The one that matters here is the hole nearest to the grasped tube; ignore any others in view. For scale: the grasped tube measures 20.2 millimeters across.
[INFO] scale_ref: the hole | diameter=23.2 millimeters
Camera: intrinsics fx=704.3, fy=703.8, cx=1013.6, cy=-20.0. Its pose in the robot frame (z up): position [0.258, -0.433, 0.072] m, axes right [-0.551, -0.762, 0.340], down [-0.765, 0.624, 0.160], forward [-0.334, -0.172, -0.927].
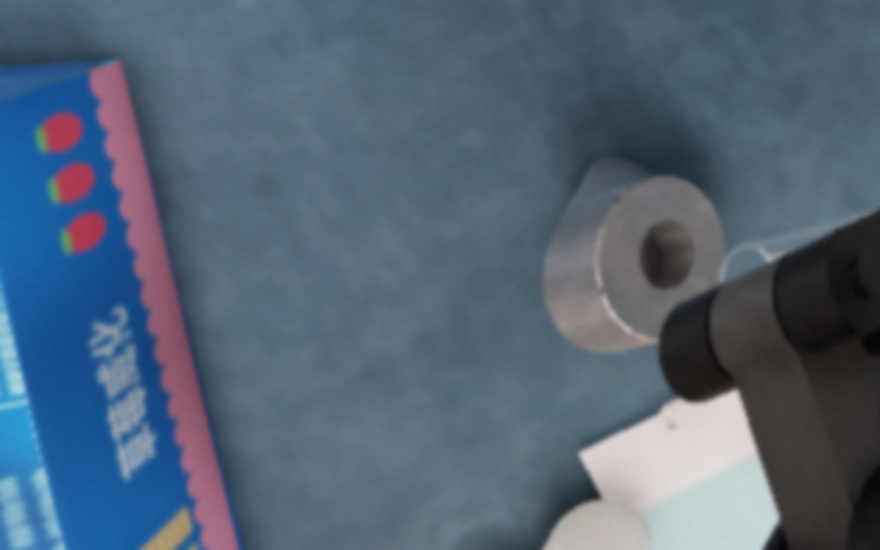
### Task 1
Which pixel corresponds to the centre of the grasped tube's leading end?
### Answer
[746, 276]

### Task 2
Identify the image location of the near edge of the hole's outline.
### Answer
[639, 260]

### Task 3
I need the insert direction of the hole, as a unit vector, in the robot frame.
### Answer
[0.15, 0.84, -0.53]

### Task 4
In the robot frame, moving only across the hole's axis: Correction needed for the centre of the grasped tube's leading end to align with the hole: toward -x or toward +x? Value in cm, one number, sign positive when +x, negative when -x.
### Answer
1.0

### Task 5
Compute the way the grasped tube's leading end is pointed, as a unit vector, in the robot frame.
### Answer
[0.04, 0.76, -0.65]

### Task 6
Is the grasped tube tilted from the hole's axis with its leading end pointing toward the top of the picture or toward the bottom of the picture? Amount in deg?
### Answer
1° up

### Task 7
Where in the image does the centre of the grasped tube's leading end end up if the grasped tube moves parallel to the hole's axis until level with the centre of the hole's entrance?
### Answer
[671, 295]

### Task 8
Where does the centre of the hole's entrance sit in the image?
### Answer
[668, 253]

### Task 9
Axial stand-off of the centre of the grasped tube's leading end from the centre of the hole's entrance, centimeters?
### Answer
3.3 cm

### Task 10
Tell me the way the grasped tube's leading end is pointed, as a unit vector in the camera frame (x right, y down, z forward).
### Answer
[-0.82, 0.34, 0.46]

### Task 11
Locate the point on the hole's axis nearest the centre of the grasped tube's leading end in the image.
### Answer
[741, 233]
